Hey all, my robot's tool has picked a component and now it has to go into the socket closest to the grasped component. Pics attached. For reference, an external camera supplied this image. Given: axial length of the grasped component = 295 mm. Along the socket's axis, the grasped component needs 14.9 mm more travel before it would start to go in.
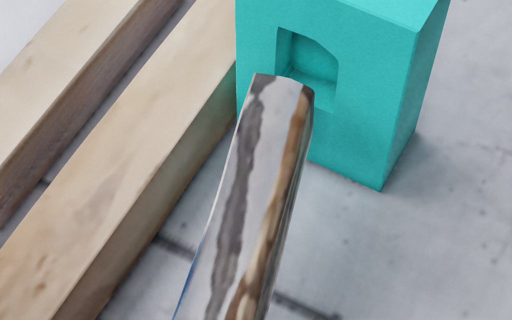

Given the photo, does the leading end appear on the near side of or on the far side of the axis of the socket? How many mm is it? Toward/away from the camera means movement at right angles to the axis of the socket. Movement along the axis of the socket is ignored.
0 mm

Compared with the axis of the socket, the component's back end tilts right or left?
Right

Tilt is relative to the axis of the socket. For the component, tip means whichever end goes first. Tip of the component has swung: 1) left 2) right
1

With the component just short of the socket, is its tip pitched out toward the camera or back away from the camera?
Out toward the camera

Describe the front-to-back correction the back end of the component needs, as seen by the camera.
Leaning toward the camera

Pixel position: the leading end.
[283, 101]

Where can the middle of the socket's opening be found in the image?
[305, 71]

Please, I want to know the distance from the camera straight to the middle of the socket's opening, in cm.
31.7 cm

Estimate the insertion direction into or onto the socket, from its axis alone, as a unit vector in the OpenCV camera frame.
[0.48, -0.74, 0.47]

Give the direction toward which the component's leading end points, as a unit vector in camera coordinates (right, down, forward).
[0.26, -0.87, 0.42]

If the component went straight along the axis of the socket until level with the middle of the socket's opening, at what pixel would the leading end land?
[303, 71]

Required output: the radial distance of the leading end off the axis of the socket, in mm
1 mm
